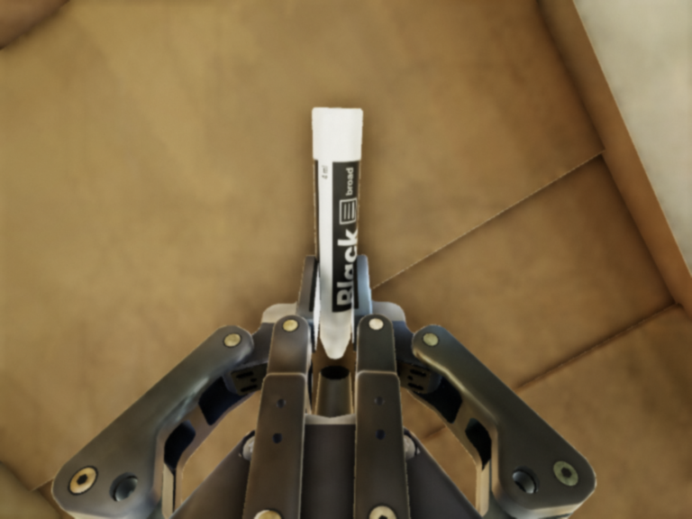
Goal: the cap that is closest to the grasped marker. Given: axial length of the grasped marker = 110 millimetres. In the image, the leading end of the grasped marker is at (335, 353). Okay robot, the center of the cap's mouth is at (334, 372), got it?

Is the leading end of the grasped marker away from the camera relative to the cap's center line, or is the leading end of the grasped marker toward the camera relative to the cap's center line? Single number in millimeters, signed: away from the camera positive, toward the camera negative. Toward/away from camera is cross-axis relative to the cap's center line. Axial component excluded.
-2.1

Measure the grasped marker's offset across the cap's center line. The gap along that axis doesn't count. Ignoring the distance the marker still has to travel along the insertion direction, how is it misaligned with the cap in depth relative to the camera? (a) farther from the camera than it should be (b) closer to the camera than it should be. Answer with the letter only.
b

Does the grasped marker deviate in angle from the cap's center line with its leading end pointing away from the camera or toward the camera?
Away

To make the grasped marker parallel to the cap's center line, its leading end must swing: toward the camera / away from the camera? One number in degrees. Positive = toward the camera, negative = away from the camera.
13.7
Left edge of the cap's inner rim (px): (320, 372)
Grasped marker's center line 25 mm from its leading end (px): (335, 309)
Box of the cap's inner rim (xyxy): [320, 365, 349, 379]
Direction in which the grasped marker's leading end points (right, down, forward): [-0.02, 0.92, 0.40]
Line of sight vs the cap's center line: 63.0°
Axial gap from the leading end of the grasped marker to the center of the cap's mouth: 11.0 mm
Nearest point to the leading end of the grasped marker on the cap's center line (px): (335, 351)
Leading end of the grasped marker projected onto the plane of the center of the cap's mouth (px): (334, 374)
